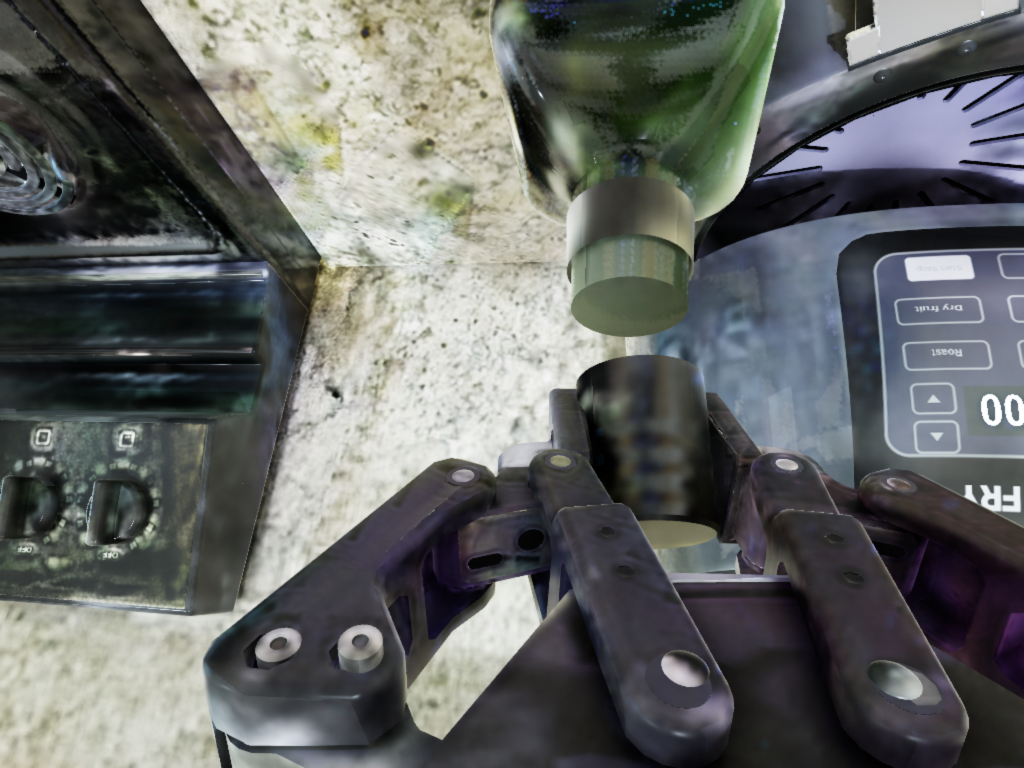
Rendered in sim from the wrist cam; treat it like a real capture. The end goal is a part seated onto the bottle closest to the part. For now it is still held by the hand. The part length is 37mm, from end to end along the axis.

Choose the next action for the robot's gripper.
Swing the part's back end 4° left, pivoting on its leading end. Move the part 2.5 mm left and 12.9 mm to the near side. Then guide it straight on.

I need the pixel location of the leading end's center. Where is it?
(638, 384)

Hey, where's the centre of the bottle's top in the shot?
(628, 309)

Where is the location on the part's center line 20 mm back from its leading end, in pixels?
(644, 461)

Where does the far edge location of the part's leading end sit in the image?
(638, 408)

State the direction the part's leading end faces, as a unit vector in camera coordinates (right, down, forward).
[0.02, -0.90, 0.43]

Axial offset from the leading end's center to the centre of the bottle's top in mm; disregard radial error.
13.7 mm

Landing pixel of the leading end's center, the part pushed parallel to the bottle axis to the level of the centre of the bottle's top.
(638, 335)

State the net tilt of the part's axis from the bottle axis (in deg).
4°
